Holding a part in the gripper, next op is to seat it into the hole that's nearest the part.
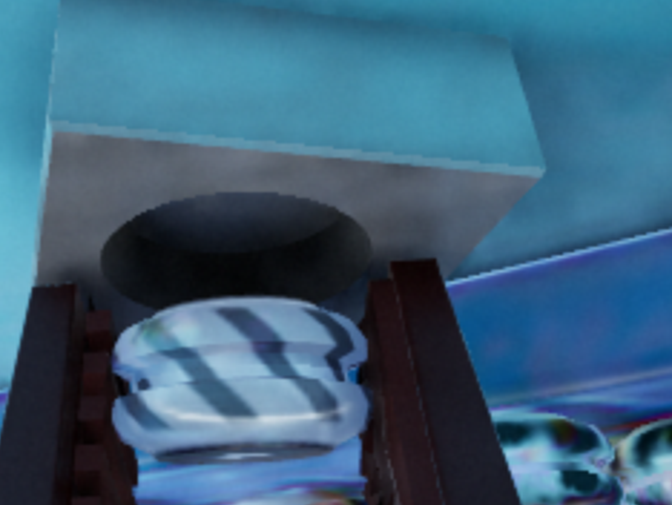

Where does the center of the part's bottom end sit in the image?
[235, 315]
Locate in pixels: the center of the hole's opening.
[235, 263]
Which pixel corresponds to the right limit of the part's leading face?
[346, 309]
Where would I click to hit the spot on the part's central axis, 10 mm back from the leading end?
[242, 431]
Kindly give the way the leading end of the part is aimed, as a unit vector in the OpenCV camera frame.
[-0.04, -0.91, 0.41]
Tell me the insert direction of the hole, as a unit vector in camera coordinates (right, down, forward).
[-0.02, -0.82, 0.58]
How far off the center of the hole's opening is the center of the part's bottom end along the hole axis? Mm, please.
2.3 mm
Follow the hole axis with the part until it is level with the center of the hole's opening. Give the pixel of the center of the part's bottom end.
[234, 292]
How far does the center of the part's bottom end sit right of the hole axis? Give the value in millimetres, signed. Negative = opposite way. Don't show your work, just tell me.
-0.3
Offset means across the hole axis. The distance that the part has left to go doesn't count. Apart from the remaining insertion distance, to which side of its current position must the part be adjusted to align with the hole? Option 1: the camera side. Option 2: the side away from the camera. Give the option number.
1
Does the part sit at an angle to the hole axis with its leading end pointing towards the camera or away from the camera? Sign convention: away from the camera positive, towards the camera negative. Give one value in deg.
-11
